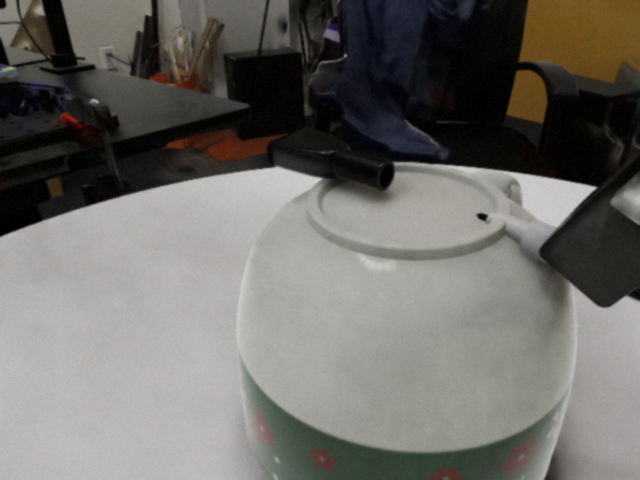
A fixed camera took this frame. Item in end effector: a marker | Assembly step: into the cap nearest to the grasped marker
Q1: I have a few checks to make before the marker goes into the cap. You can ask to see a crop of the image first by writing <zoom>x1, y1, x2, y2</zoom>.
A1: <zoom>370, 60, 620, 310</zoom>
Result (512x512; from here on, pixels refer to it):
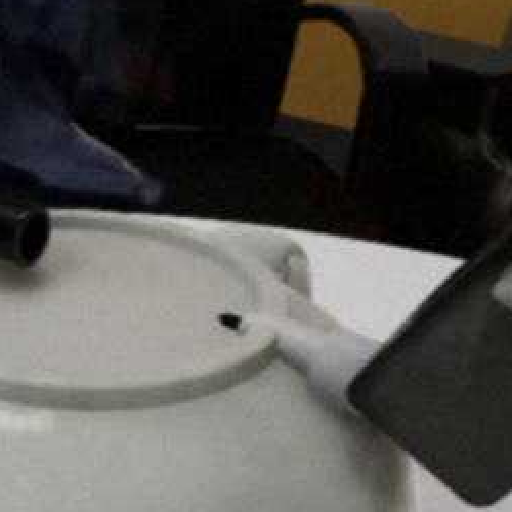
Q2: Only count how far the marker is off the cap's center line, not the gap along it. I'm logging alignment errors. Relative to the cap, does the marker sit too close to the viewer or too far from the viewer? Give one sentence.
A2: It sits too far from the viewer.
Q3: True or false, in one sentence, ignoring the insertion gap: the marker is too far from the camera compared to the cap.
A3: True, it is too far from the camera.
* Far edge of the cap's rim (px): [45, 241]
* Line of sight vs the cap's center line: 59 degrees
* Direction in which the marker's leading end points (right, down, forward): [-0.75, -0.40, 0.53]
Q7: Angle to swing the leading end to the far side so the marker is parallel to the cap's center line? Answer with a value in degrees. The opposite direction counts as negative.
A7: 3
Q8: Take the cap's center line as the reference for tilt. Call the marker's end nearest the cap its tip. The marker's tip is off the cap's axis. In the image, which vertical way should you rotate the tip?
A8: Down
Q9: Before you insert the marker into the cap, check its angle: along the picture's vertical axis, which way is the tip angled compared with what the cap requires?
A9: Up
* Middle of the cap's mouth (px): [33, 237]
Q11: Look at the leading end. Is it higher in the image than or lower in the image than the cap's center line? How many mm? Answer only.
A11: 3.4 mm lower
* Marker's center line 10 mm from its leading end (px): [281, 342]
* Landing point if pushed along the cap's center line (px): [51, 265]
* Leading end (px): [216, 315]
